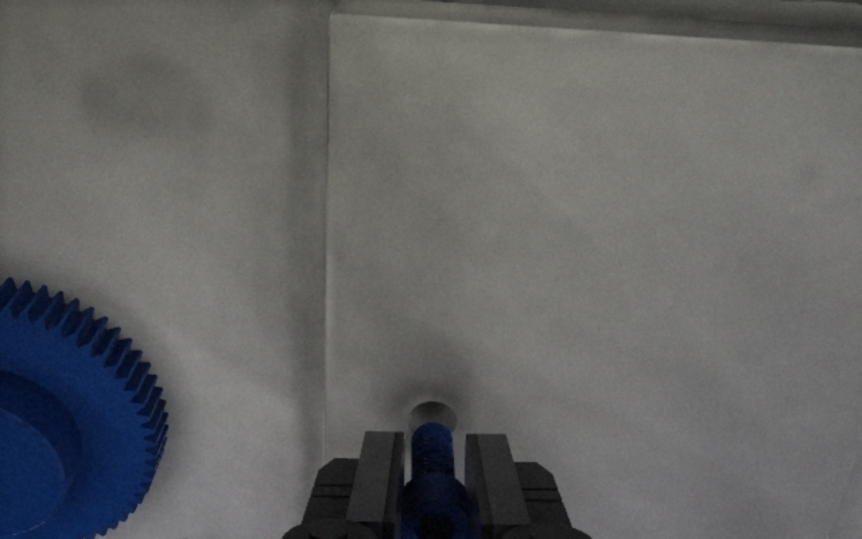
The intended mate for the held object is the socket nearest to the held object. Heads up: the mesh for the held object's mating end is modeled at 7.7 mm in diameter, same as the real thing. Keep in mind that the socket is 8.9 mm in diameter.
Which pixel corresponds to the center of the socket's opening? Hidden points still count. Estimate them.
[431, 422]
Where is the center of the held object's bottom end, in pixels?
[431, 439]
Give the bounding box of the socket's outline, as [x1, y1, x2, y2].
[408, 402, 455, 441]
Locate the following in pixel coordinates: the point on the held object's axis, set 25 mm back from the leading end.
[434, 524]
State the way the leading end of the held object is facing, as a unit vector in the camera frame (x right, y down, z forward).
[-0.02, -0.39, 0.92]
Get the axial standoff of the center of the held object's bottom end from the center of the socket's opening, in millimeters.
1 mm
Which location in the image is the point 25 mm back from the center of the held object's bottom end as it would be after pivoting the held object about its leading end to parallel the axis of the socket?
[433, 535]
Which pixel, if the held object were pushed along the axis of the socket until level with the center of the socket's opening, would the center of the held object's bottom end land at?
[431, 435]
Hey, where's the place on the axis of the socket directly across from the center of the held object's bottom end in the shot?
[432, 425]
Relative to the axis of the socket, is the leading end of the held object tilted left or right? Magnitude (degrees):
Left, 1°
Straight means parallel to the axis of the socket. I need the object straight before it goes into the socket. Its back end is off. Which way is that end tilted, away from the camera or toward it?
Toward the camera.
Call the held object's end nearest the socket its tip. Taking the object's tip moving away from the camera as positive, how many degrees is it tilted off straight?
5°
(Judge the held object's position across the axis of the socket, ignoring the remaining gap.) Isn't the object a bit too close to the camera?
No
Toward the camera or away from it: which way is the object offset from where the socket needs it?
Away
